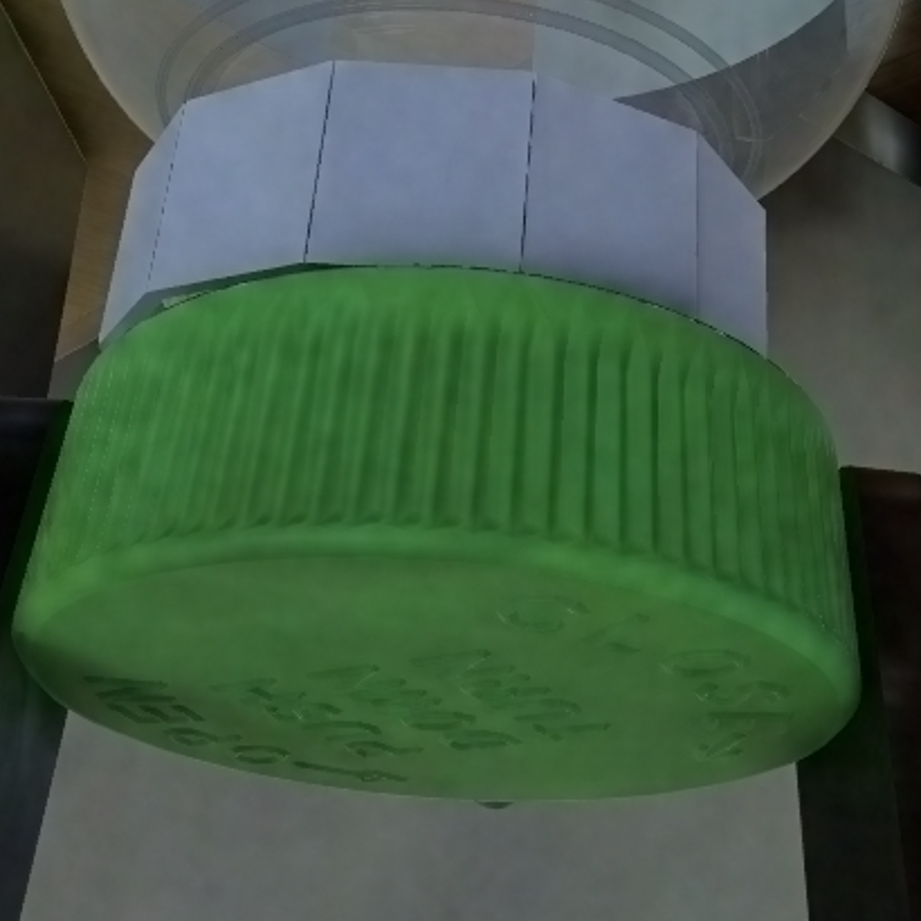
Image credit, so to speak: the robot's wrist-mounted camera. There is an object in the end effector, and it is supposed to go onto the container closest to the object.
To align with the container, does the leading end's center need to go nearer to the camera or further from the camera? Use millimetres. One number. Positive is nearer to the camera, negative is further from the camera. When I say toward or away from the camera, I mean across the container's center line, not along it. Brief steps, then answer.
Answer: Leading end at (455, 470), container at (434, 396)
Gap along the axis ≈ 5.7 mm
Pushed straight on, it lands at (462, 401)
Its miss has a component of 2.5 px further from the camera
Scale that way ≈ 3.79 px/mm
Offset = 2.5 / 3.79 = 0.7 mm
=> 0.7
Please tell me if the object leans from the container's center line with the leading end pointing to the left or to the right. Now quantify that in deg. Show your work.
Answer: Leading end at (455, 470)
10 mm back along its center line: (445, 592)
If it were straight, that would be at (444, 598)
The difference has a component of 0.5 px to the right
At about 13.22 px/mm, that's 0.5 / 13.22 = 0.0 mm
Its rear end leans asin(0.0 / 10) = 0° that way
=> 0°
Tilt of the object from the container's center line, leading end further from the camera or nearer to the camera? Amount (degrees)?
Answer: 10° further
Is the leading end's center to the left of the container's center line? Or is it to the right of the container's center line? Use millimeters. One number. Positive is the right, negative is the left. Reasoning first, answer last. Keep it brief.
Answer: Leading end at (455, 470), container at (434, 396)
Gap along the axis ≈ 5.7 mm
Pushed straight on, it lands at (462, 401)
Its miss has a component of 28.0 px to the right
Scale that way ≈ 12.33 px/mm
Offset = 28.0 / 12.33 = 2.3 mm
=> 2.3
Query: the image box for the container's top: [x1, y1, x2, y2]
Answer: [100, 262, 766, 483]
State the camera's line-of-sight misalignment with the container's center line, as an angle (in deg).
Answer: 72
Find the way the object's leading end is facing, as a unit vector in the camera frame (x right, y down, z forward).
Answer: [0.05, -0.81, 0.58]
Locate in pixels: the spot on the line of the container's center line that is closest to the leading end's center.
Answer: (427, 465)
